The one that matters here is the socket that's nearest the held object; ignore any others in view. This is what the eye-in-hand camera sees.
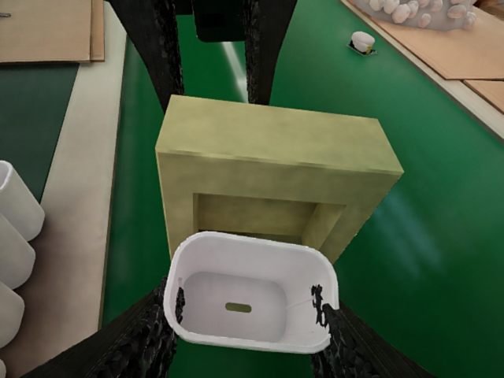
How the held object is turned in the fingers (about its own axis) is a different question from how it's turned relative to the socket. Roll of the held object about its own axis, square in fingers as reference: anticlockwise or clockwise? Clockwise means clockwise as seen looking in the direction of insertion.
Clockwise
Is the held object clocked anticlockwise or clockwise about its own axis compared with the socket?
Clockwise
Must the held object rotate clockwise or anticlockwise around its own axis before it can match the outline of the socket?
Anticlockwise
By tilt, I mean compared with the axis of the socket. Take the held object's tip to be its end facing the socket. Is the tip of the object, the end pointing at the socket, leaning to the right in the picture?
Yes
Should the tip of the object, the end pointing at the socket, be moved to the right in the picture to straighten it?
No
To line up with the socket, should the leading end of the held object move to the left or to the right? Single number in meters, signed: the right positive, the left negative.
+0.0046
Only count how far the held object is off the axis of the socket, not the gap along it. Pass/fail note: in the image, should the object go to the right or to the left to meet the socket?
To the right
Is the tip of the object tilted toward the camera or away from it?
toward
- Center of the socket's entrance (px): (260, 237)
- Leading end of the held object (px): (247, 258)
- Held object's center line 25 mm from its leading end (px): (238, 341)
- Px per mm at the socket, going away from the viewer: 1.5
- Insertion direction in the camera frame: [-0.02, -0.75, 0.66]
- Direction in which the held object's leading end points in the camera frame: [0.10, -0.87, 0.49]
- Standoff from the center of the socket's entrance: 0.0070 m
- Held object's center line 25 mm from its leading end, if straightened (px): (248, 338)
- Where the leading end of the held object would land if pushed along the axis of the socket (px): (247, 240)
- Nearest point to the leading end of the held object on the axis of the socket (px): (260, 255)
